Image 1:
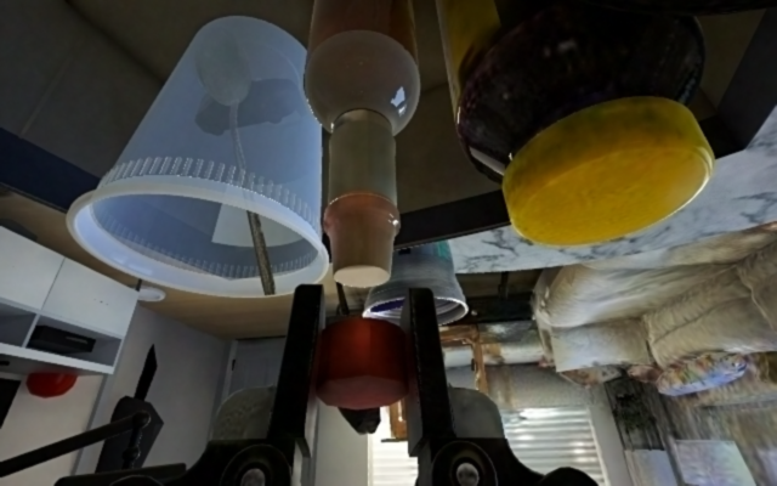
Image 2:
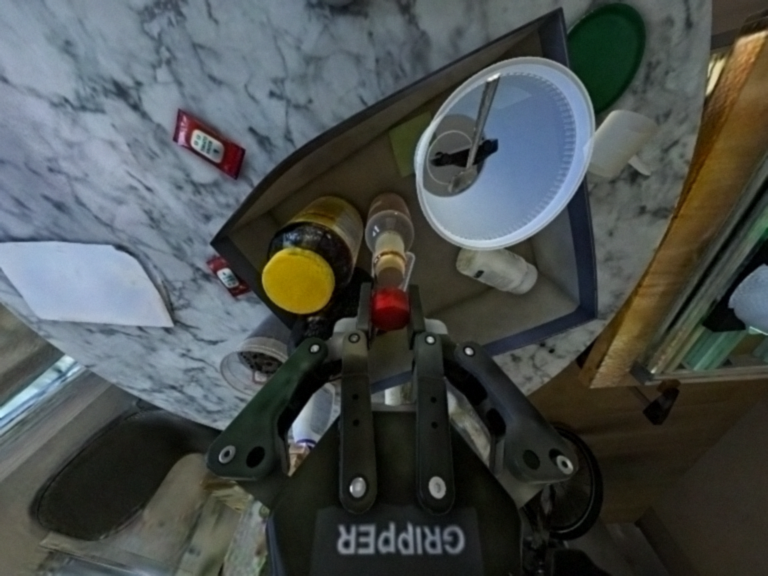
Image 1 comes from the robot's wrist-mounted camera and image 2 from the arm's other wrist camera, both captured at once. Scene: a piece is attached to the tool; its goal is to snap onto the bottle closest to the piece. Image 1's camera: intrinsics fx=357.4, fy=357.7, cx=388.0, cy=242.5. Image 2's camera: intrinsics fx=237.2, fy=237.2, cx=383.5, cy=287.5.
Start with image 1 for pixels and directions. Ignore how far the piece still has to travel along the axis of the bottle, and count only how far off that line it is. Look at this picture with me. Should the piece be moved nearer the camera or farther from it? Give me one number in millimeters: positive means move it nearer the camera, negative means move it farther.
-5 mm
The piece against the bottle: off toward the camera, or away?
toward the camera
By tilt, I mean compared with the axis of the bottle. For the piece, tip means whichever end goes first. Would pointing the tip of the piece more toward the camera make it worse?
No
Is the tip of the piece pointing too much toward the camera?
No
